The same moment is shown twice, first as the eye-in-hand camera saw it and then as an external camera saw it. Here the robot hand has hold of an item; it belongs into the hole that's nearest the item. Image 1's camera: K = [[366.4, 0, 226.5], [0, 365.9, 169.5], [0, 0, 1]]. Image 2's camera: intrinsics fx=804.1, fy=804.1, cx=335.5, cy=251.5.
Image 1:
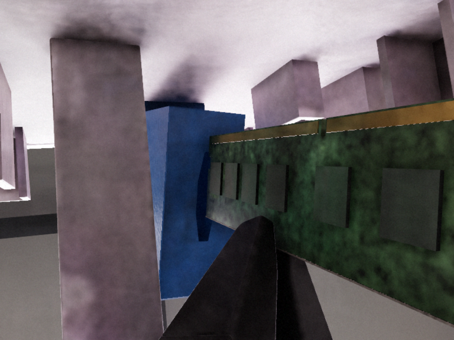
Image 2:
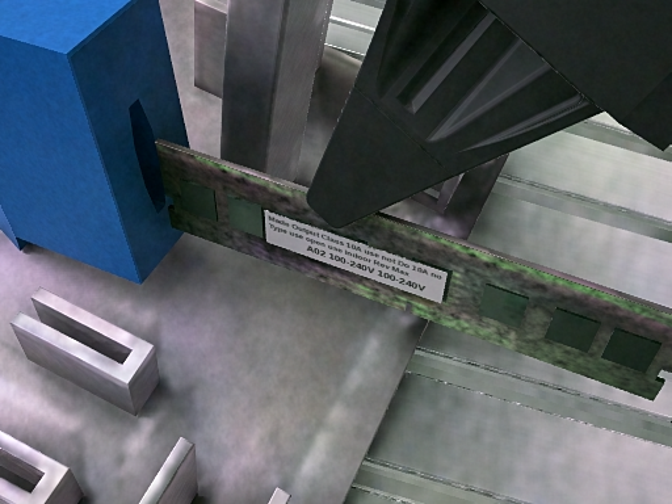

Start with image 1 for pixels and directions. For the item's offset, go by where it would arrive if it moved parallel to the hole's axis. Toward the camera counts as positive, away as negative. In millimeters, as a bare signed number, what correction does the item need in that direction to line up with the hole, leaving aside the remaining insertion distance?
-3.0
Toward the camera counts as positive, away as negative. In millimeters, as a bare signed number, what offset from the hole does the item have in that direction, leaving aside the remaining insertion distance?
3.0
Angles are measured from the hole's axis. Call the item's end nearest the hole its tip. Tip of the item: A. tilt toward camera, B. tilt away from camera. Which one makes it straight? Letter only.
A
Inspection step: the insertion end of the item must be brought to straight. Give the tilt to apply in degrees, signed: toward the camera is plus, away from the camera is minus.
3°
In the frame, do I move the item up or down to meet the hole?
down
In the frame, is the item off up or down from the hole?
up
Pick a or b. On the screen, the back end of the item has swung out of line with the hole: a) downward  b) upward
b
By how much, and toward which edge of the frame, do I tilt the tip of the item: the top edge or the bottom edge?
3° toward the top edge
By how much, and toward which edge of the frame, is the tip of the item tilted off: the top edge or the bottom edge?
3° toward the bottom edge
